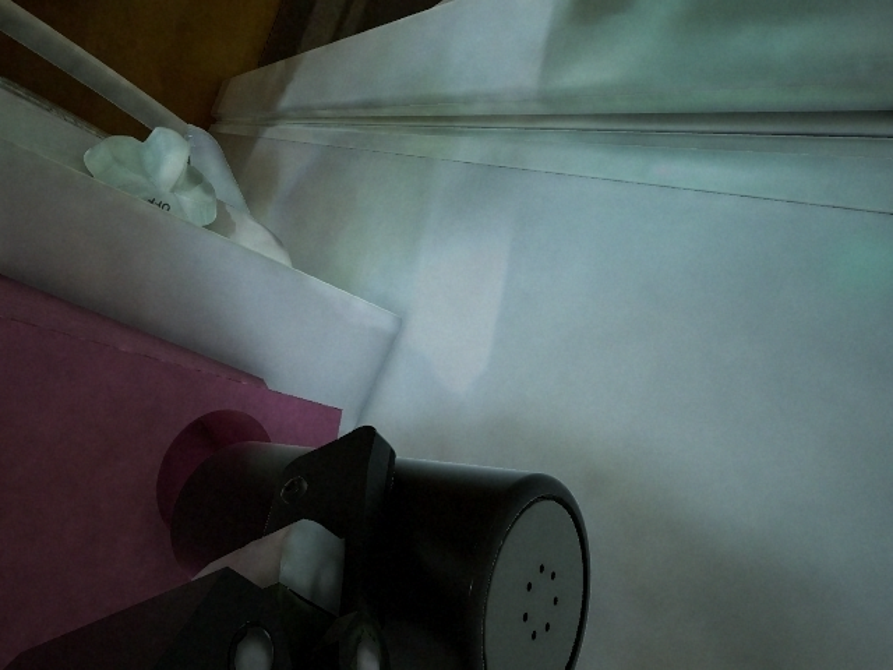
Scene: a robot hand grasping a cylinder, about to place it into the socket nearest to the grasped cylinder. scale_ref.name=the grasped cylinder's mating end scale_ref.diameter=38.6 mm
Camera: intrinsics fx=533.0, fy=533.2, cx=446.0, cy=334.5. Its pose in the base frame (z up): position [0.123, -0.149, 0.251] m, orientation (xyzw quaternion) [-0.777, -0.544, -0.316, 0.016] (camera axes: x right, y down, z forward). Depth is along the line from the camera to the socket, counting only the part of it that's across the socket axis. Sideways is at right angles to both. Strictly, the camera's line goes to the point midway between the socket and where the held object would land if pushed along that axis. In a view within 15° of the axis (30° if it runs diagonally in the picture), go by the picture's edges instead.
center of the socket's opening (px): (221, 476)
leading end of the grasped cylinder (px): (242, 512)
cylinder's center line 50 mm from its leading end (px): (370, 550)
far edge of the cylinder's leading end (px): (298, 522)
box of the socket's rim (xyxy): [156, 409, 274, 546]
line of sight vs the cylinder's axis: 33 degrees
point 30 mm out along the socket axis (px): (291, 488)
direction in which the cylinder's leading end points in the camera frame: [-0.77, 0.05, 0.63]
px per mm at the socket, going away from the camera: 2.8
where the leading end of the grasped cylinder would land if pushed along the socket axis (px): (196, 502)
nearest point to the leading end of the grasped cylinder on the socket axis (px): (267, 483)
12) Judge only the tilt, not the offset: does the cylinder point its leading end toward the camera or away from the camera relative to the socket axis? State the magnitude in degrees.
away, 7 degrees
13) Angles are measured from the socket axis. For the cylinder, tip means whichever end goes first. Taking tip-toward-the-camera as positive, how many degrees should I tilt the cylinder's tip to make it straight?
7 degrees
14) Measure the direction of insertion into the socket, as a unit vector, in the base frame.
[0.10, -0.53, -0.84]
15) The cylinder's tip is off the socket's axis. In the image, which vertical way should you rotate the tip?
Down
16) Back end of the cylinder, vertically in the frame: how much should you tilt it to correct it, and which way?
2°, up
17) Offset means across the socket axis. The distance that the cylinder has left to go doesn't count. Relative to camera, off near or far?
Near
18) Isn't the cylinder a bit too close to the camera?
Yes
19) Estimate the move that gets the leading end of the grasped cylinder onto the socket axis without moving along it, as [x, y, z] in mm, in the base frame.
[-0.6, 8.5, -5.4]
